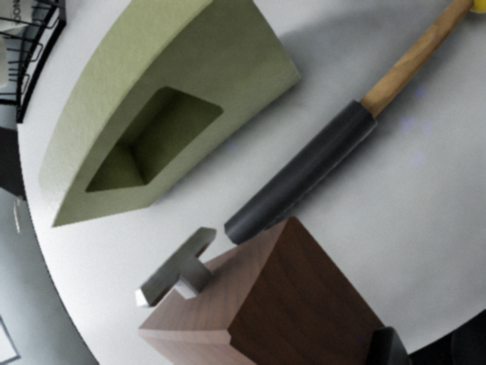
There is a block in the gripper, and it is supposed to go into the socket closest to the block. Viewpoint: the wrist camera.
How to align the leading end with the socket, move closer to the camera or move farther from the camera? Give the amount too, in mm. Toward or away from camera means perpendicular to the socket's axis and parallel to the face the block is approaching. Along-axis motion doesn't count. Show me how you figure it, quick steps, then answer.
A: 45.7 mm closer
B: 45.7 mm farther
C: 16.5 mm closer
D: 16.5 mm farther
Leading end at (170, 256), socket at (151, 150)
Gap along the axis ≈ 36.6 mm
Pushed straight in, it lands at (115, 138)
Its miss has a component of 25.7 px closer to the camera
Scale that way ≈ 1.56 px/mm
Offset = 25.7 / 1.56 = 16.5 mm
Answer: D
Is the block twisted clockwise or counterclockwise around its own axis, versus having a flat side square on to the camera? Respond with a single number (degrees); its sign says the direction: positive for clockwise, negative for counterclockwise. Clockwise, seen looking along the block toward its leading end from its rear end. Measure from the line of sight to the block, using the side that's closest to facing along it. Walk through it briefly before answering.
Across its leading end, its midline runs from (134, 292) to (199, 227)
Square to the camera, that would run from (132, 291) to (207, 222)
So it's rolled about 28° clockwise
Answer: 28
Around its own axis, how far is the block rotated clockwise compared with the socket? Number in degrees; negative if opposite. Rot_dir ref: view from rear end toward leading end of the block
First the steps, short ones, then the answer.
Across its leading end, its midline runs from (134, 292) to (199, 227)
Matched to the socket, that would run from (139, 289) to (193, 232)
So it's rolled about 14° counterclockwise
Answer: -14
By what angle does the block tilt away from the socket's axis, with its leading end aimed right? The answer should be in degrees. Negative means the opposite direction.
-13
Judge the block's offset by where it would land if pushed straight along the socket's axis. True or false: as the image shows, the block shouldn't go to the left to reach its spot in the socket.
True
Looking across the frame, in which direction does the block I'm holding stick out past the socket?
To the left.
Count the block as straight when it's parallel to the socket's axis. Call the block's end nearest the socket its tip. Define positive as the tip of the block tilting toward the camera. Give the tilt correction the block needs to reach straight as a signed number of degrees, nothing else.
-8
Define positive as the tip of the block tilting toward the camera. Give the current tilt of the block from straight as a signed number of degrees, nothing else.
8
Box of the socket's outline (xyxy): [83, 84, 227, 193]
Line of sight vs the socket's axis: 62 degrees
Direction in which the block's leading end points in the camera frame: [-0.66, -0.75, -0.05]
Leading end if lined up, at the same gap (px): (200, 243)
